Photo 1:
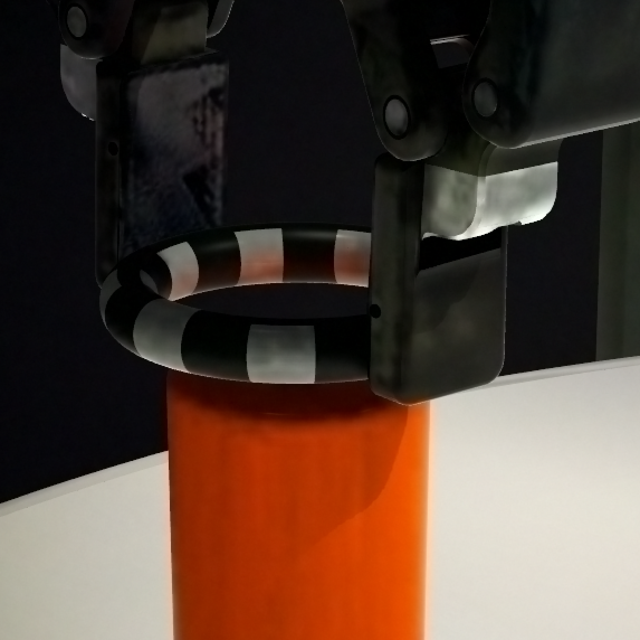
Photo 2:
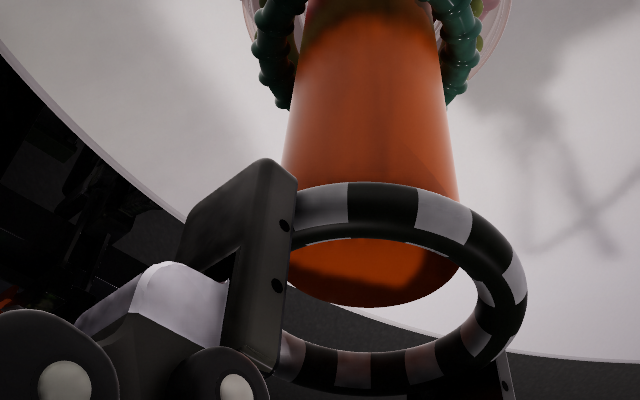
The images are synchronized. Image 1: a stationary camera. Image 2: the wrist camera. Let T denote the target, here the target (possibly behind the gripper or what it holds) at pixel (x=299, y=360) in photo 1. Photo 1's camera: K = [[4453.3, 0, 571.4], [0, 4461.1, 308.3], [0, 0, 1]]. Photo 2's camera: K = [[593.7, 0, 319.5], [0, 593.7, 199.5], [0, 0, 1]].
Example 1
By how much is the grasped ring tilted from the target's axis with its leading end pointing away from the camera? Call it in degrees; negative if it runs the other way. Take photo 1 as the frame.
-4
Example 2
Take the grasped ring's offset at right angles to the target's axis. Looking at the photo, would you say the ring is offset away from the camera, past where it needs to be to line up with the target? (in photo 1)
No
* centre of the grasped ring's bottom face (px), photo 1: (298, 330)
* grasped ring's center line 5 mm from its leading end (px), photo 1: (298, 298)
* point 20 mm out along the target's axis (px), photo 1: (299, 237)
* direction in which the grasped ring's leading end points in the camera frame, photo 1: [-0.02, 0.96, 0.29]
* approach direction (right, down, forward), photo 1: [-0.02, 0.93, 0.36]
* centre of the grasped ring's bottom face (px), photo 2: (364, 284)
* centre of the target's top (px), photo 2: (365, 261)
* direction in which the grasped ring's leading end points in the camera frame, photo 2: [0.06, -0.69, 0.72]
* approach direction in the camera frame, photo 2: [0.06, -0.74, 0.67]
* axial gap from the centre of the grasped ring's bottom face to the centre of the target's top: 5.2 mm
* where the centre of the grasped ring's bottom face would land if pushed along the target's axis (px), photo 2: (364, 263)
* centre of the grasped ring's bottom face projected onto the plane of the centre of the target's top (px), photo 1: (298, 362)
